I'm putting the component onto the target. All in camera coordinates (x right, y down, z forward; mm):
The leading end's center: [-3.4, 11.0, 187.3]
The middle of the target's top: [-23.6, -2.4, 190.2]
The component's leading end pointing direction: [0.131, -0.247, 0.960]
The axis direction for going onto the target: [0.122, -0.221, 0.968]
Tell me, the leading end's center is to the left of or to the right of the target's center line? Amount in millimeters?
20.8 mm right

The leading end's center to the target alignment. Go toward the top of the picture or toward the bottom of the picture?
Up

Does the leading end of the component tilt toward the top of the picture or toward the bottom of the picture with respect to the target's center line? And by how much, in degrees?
2 deg up

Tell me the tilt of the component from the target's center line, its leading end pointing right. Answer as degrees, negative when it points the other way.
1
